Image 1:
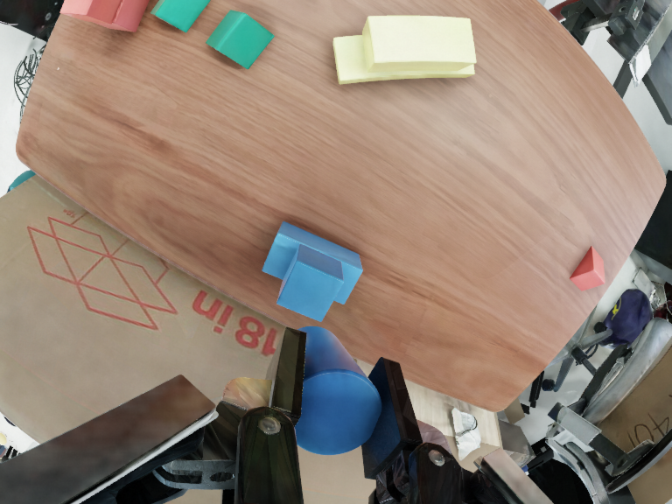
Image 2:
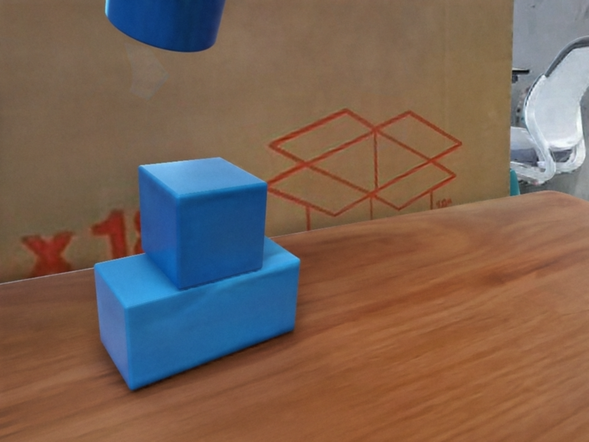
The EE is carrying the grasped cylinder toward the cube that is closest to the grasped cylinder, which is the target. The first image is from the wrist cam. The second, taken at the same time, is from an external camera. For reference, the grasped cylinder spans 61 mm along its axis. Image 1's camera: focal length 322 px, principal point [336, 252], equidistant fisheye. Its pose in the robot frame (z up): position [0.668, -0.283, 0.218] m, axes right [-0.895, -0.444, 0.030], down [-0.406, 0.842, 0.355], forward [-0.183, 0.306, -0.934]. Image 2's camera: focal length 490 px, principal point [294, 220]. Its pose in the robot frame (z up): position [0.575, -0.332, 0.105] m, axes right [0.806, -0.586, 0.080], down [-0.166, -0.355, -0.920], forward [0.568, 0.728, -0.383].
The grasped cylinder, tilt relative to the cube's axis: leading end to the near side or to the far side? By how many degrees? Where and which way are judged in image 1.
23° to the far side
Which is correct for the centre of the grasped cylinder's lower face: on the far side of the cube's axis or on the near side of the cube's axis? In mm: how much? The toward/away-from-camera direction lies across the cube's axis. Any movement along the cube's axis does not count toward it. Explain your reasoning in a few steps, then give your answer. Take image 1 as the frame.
Image 1: leading end at [311, 356], cube at [309, 293]
Image 2: leading end at [162, 25], cube at [201, 173]
Let g be the gap along the axis, d the offset away from image 1's camera, and s the offset to the right in image 1
s ≈ 3.4 mm
In image 1 it looks 29.5 mm out along the axis: 0.47 g + 0.88 d - 0.02 s = 29.5
In image 2 it looks 40.3 mm out along the axis: 0.95 g + 0.21 d - 0.22 s = 40.3
Solving: g = 40.6 mm, d = 11.9 mm
Answer: 11.9 mm to the far side
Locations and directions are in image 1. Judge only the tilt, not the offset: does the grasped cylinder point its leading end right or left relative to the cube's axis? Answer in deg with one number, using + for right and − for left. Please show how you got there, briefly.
Leading end at [311, 356]
50 mm back along its center line: [327, 400]
If it were straight, that would be at [307, 443]
The difference has a component of 16.8 px right
At about 2.99 px/mm, that's 16.8 / 2.99 = 5.6 mm
Its rear end leans asin(5.6 / 50) = 6° that way, so its leading end points left
Answer: -6
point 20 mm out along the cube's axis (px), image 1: [307, 312]
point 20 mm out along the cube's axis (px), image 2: [202, 106]
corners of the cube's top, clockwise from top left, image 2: [136, 164], [220, 156], [269, 182], [176, 196]
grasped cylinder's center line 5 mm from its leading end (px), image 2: [165, 8]
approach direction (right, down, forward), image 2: [-0.08, 0.92, 0.38]
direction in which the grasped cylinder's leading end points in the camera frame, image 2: [-0.33, 0.71, 0.62]
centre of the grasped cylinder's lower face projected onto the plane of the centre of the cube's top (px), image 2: [165, 167]
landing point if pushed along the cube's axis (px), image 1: [314, 311]
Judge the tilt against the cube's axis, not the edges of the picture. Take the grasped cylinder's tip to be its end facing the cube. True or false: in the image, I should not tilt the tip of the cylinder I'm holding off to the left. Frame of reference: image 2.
True
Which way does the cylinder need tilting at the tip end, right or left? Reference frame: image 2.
Right
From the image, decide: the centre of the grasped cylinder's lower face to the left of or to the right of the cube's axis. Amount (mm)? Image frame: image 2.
10.7 mm left
